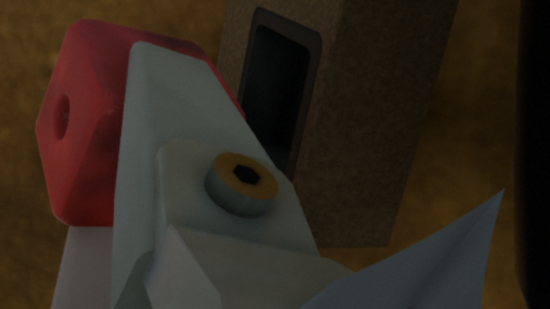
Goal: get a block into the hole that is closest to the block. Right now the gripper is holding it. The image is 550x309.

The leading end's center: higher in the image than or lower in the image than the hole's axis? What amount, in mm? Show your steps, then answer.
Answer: Leading end at (198,133), hole at (268,101)
Gap along the axis ≈ 22.2 mm
Pushed straight in, it lands at (283,138)
Its miss has a component of 35.2 px down in the image
Scale that way ≈ 3.83 px/mm
Offset = 35.2 / 3.83 = 9.2 mm
So: 9.2 mm lower

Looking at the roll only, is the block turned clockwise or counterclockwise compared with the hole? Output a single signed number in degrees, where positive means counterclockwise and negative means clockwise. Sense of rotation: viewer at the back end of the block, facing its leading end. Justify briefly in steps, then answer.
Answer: Across its leading end, its midline runs from (173,182) to (226,77)
Matched to the hole, that would run from (181,194) to (217,68)
So it's rolled about 18° clockwise
So: -18

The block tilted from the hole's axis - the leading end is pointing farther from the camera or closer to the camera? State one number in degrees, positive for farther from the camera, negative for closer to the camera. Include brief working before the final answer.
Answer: If it were straight, the block would be seen about 73° from end-on
It's seen about 60° from end-on
Its back end leans 73 - 60 = 13° closer to the camera, so its leading end points farther from the camera
So: 13

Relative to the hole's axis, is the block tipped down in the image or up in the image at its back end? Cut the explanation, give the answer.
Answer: Up

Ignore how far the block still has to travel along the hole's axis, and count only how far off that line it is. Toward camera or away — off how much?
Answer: 11.0 mm toward the camera.

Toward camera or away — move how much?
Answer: 11.0 mm away from the camera.
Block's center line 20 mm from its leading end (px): (120,123)
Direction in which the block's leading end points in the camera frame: [0.83, 0.12, 0.54]
